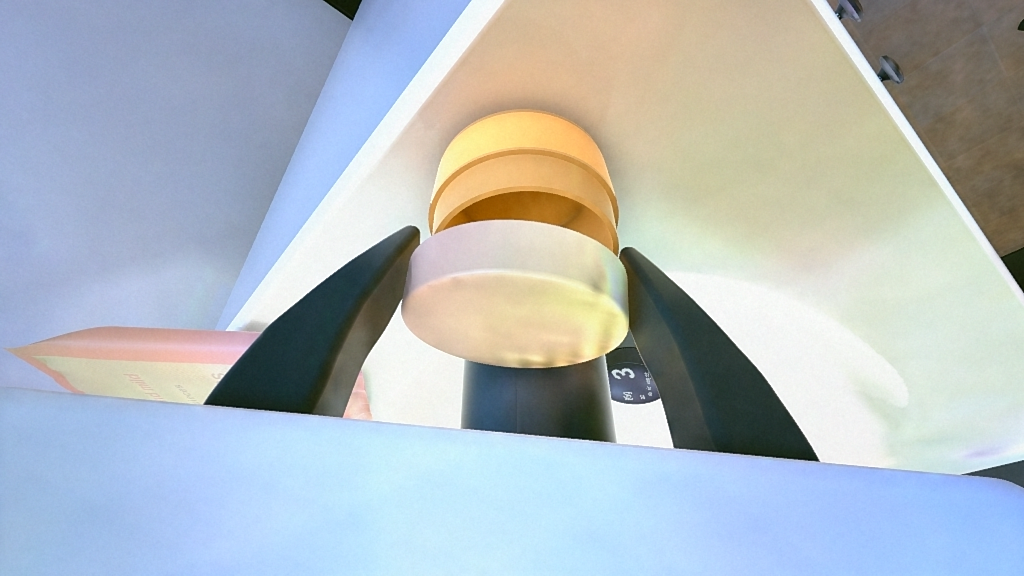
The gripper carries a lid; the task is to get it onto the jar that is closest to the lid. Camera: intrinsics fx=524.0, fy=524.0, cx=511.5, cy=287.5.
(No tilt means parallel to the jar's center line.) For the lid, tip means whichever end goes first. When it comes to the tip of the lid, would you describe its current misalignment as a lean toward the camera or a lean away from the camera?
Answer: Toward
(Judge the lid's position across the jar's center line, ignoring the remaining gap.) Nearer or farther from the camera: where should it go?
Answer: farther
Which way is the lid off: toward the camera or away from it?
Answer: Toward the camera, 1 mm.
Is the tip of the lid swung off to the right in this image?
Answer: Yes.
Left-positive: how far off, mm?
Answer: 3 mm
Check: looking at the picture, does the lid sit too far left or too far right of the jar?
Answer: Too far left
